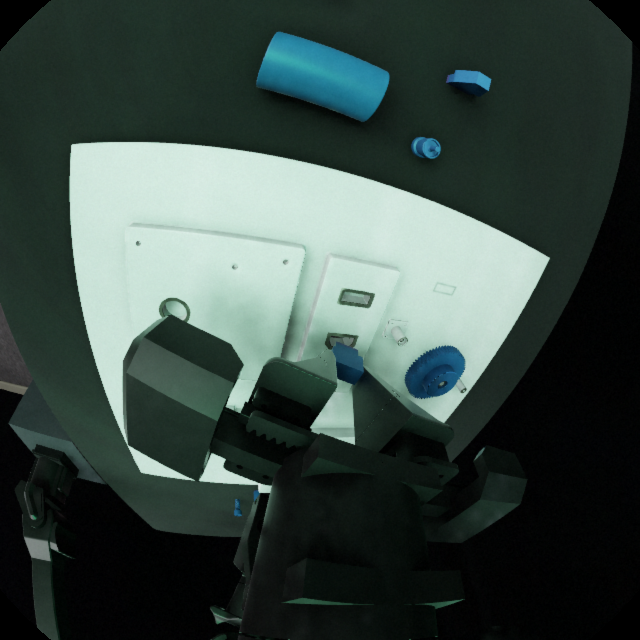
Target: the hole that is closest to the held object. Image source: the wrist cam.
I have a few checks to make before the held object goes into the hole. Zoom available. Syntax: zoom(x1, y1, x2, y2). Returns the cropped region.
zoom(310, 310, 410, 410)
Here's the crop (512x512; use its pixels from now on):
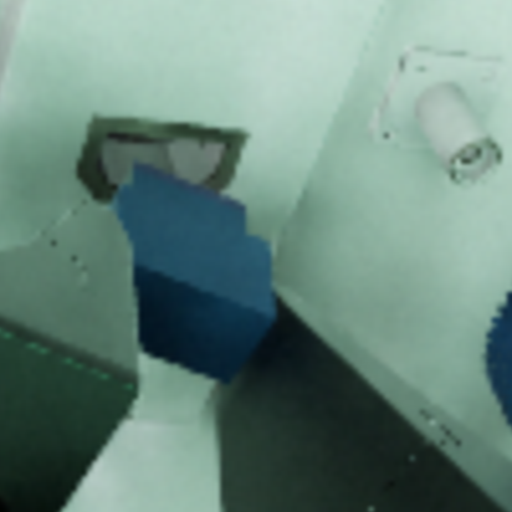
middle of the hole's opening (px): (157, 165)
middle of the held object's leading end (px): (178, 204)
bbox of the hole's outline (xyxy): [96, 133, 224, 194]
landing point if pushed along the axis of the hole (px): (158, 148)

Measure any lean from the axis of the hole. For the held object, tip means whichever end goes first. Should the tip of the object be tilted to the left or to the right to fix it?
The tip should be tilted to the left.

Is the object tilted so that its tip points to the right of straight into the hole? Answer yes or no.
yes

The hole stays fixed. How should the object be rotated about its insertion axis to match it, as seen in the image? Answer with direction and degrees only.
counterclockwise 6 degrees

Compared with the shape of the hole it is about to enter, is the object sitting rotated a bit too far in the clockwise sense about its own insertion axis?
Yes

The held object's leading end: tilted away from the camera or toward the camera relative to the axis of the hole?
away

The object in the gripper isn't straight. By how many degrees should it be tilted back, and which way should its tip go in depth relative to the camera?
13°, tip toward the camera

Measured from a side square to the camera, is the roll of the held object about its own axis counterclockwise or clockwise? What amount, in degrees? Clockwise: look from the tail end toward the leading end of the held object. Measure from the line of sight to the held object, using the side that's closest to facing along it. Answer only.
clockwise, 24°

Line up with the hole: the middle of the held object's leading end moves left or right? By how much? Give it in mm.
left, 1.0 mm

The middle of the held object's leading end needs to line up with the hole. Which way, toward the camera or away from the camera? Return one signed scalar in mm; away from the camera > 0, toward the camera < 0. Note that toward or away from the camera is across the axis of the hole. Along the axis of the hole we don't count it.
2.8
